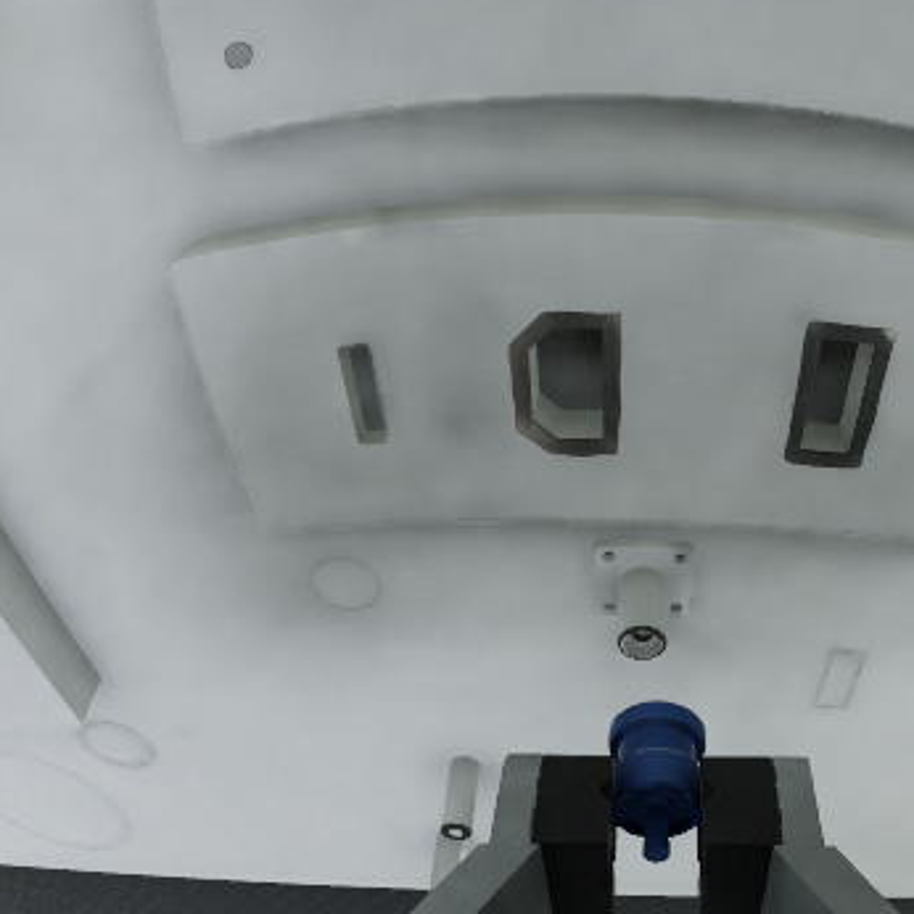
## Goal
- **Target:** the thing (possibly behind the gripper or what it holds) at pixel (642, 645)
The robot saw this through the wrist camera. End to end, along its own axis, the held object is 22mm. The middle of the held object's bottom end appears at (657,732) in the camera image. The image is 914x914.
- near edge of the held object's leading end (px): (658,698)
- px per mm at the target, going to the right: 6.0
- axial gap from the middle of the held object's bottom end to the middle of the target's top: 20.2 mm
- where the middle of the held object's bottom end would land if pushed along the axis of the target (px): (657,632)
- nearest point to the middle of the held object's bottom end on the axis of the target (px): (640,743)

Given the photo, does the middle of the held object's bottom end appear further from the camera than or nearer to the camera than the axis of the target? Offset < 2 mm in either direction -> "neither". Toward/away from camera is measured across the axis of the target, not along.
nearer

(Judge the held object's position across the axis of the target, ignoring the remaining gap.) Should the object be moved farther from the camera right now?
Yes

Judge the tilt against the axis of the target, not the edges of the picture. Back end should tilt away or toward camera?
away

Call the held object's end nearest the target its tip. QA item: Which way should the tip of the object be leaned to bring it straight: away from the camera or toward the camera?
The tip should be leaned 6° toward the camera.

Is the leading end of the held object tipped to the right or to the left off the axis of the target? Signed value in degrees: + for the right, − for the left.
0
